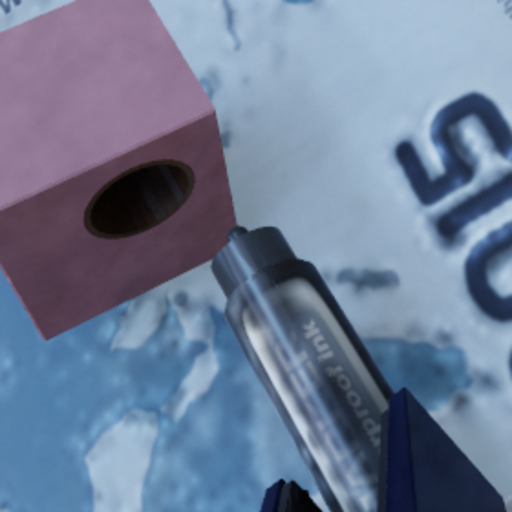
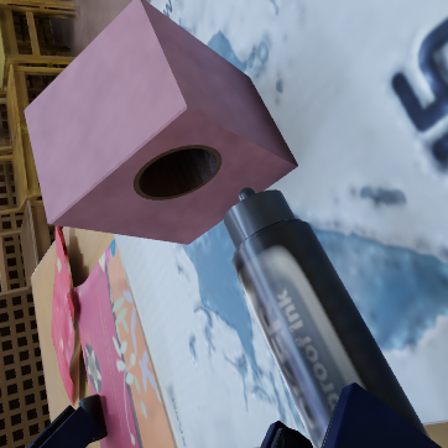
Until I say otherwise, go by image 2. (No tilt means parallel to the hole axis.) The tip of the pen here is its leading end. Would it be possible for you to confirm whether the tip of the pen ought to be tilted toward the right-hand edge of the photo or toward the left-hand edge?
It ought to be tilted toward the right-hand edge.
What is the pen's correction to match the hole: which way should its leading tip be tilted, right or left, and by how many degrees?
Right, 2 degrees
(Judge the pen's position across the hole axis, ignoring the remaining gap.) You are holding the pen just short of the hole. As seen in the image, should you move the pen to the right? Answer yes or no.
No
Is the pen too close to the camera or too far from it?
Too close
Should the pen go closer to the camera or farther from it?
Farther
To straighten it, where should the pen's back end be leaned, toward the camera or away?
It should be leaned toward the camera.
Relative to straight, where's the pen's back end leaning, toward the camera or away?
It's leaning away from the camera.
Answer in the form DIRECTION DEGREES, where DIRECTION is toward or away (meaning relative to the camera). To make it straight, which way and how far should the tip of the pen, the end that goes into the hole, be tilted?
away 2
